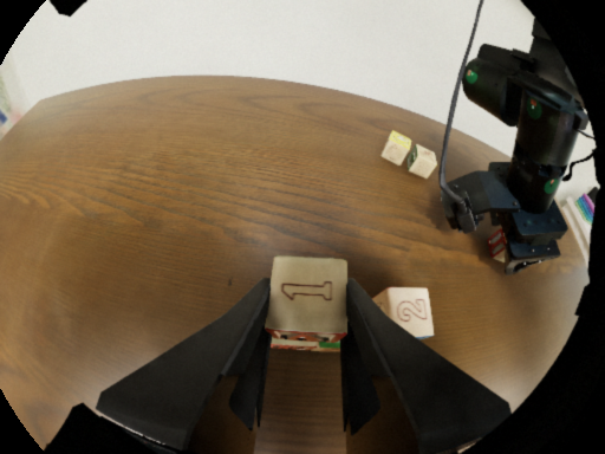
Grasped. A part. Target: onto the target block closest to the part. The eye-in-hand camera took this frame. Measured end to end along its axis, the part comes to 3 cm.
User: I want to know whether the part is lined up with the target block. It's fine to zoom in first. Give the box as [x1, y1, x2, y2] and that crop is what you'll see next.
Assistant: [230, 240, 350, 360]
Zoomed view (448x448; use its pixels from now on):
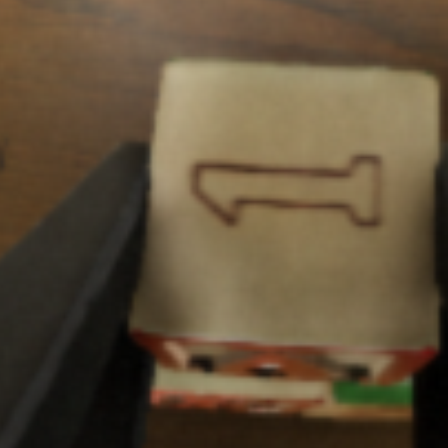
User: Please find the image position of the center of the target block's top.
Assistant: (240, 306)
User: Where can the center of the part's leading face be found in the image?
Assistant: (288, 267)
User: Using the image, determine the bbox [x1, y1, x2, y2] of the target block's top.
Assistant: [142, 208, 330, 402]
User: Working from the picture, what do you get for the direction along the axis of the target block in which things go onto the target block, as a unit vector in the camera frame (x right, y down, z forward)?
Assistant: [-0.16, 0.55, 0.82]
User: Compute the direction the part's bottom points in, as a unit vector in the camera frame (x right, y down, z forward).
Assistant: [0.00, 0.55, 0.83]
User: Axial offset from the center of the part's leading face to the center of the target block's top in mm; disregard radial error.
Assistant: Can't tell exactly when looking along the axis: about 27 to 43 mm. A look from the side would settle it.
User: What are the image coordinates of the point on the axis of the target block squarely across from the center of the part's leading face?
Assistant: (271, 264)
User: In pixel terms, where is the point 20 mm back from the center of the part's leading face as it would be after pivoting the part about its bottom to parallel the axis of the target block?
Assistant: (322, 226)
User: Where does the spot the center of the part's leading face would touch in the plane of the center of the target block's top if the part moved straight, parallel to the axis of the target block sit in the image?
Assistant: (254, 308)
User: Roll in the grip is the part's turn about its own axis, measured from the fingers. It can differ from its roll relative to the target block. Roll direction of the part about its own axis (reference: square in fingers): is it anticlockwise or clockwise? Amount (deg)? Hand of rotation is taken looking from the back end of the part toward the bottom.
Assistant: 1.8 degrees clockwise
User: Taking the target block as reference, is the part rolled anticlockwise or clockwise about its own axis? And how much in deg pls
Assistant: 1.7 degrees clockwise
